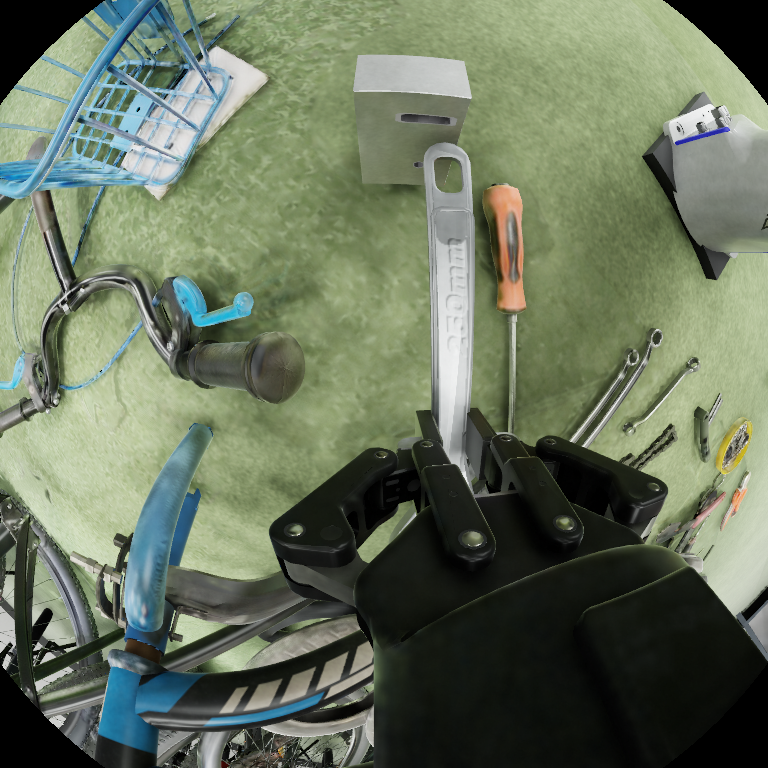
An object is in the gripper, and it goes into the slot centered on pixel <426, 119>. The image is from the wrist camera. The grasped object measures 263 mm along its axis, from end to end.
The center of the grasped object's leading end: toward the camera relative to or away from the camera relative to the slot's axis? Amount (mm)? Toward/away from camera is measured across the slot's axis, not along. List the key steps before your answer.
Leading end at (445, 143), slot at (426, 119)
Gap along the axis ≈ 7.0 mm
Pushed straight in, it lands at (444, 135)
Its miss has a component of 16.5 px away from the camera
Scale that way ≈ 1.23 px/mm
Offset = 16.5 / 1.23 = 13.4 mm
So: 13.4 mm away

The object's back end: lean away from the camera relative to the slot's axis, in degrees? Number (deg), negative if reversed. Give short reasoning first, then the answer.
Leading end at (445, 143)
50 mm back along its center line: (450, 229)
If it were straight, that would be at (450, 221)
The difference has a component of 9.2 px away from the camera
At about 0.93 px/mm, that's 9.2 / 0.93 = 9.9 mm
Its back end leans asin(9.9 / 50) = 11° that way, so its leading end points toward the camera
So: 11

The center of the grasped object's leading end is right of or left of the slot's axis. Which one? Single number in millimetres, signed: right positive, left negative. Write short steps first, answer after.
Leading end at (445, 143), slot at (426, 119)
Gap along the axis ≈ 7.0 mm
Pushed straight in, it lands at (444, 135)
Its miss has a component of 16.9 px right
Scale that way ≈ 1.93 px/mm
Offset = 16.9 / 1.93 = 8.8 mm
So: 8.8
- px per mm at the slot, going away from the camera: 1.3
